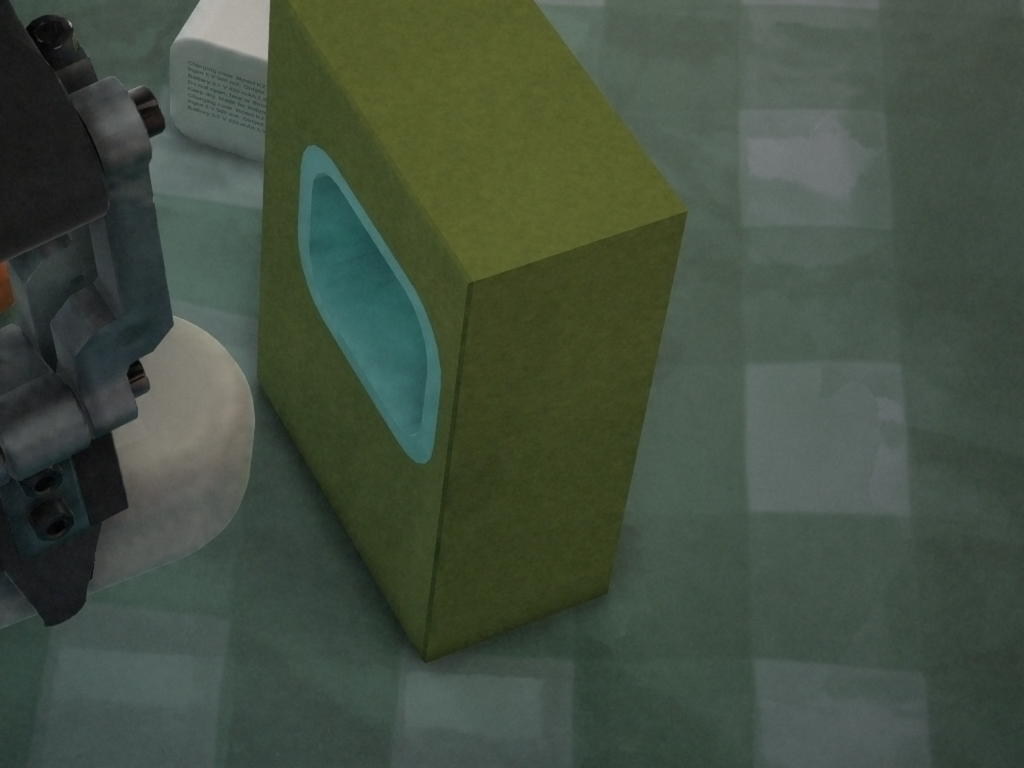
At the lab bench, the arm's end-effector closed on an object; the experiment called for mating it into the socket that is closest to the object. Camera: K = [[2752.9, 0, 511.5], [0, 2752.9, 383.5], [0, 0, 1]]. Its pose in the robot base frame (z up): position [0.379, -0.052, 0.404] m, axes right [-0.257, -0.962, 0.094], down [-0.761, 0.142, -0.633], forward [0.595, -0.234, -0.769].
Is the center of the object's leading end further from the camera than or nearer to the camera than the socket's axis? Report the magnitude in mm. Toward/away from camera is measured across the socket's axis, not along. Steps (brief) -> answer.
Leading end at (237, 397), socket at (366, 304)
Gap along the axis ≈ 33.3 mm
Pushed straight in, it lands at (435, 331)
Its miss has a component of 57.8 px nearer to the camera
Scale that way ≈ 2.09 px/mm
Offset = 57.8 / 2.09 = 27.7 mm
Final answer: Nearer, 27.7 mm
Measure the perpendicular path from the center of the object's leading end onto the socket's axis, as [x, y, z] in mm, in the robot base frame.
[22.0, 5.0, -17.7]
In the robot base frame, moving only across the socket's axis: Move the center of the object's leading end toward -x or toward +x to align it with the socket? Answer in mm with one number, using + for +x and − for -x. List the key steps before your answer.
Move toward the bottom of the picture ≈ -7.5 mm, along [-0.78, -0.18, -0.60]
Move further from the camera ≈ 27.7 mm, along [0.58, 0.13, -0.80]
x: -7.5 × -0.78 + 27.7 × 0.58 = 21.9 mm
Final answer: +21.9
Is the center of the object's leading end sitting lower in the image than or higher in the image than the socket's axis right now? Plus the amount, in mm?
Lower, 7.5 mm
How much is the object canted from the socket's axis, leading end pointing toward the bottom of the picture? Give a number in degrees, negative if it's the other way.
-1
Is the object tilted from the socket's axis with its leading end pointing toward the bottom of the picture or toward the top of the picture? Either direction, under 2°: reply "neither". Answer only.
neither
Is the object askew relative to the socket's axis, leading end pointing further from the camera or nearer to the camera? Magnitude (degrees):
Further, 5°
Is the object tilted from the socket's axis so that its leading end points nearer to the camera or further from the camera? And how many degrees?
Further, 5°
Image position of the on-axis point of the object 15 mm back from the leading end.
(147, 430)
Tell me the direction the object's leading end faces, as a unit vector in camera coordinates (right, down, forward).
[0.84, -0.32, 0.43]
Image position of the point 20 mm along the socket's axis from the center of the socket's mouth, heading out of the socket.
(254, 341)
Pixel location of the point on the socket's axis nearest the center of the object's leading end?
(177, 366)
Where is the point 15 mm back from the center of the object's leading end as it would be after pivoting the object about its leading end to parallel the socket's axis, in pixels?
(144, 429)
